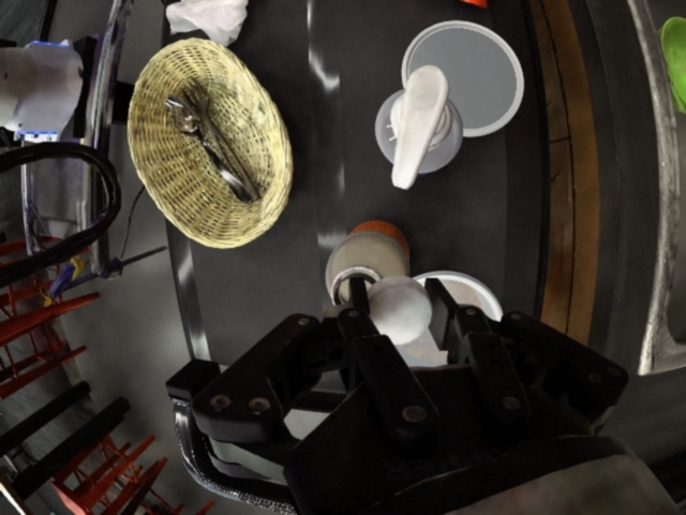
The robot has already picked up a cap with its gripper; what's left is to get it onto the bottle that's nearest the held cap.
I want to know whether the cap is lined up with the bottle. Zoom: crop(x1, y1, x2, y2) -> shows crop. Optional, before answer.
crop(300, 170, 510, 380)
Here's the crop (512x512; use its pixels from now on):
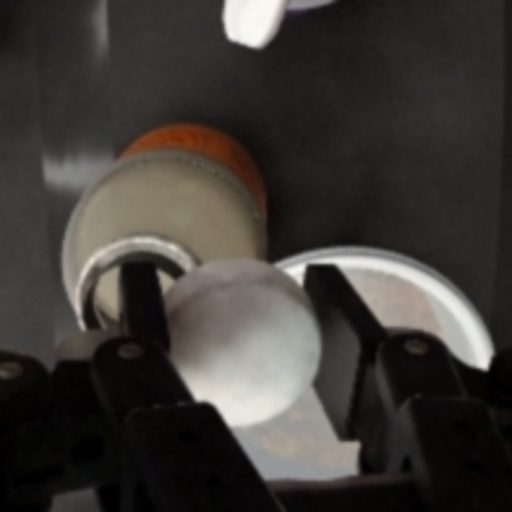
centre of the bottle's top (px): (144, 307)
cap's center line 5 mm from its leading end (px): (235, 347)
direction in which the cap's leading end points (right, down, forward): [0.02, -0.40, 0.92]
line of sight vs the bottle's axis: 21°
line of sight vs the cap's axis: 33°
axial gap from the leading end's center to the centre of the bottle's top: 30.6 mm
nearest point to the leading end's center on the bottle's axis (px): (123, 355)
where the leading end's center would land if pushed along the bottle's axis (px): (237, 288)

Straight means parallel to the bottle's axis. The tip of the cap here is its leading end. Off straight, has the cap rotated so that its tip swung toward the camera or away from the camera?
Toward the camera

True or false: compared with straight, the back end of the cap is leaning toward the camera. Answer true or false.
false

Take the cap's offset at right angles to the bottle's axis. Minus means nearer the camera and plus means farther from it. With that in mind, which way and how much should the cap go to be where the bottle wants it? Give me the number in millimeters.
+11.1 mm

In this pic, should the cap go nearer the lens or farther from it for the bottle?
Farther
